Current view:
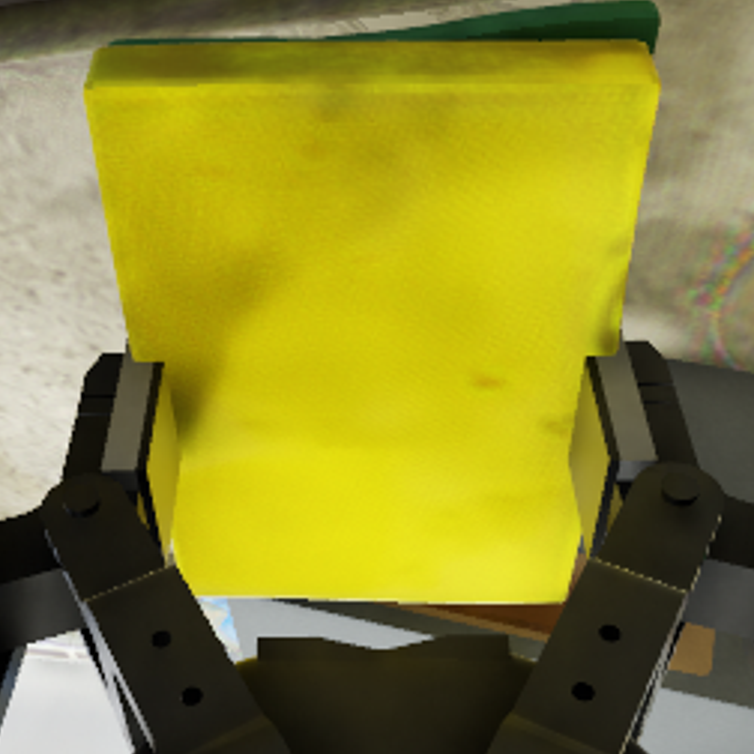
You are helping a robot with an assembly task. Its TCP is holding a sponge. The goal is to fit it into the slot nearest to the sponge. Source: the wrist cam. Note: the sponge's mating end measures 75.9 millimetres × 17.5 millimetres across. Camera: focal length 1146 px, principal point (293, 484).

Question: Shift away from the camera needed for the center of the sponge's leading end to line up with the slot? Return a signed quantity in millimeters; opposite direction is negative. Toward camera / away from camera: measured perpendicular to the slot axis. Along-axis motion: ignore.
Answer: +8.8
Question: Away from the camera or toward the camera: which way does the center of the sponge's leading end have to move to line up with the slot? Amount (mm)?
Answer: Away, 8.8 mm
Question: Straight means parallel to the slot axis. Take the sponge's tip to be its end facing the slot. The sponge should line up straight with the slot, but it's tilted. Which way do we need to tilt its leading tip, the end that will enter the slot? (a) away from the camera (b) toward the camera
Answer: a
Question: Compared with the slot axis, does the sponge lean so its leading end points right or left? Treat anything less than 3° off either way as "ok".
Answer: ok
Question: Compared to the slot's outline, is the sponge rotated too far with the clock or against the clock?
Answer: against
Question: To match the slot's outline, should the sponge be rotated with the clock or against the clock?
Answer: with
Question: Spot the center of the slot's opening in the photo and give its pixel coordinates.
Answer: (490, 582)
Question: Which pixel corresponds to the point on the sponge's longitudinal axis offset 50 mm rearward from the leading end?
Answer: (371, 387)
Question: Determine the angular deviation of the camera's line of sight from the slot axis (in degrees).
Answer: 26°
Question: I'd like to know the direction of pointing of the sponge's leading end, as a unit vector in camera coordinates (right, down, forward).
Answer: [0.05, 0.68, 0.73]
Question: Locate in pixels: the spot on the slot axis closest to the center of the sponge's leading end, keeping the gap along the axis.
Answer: (497, 547)
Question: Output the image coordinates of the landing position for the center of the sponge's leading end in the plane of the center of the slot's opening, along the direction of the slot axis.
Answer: (371, 608)
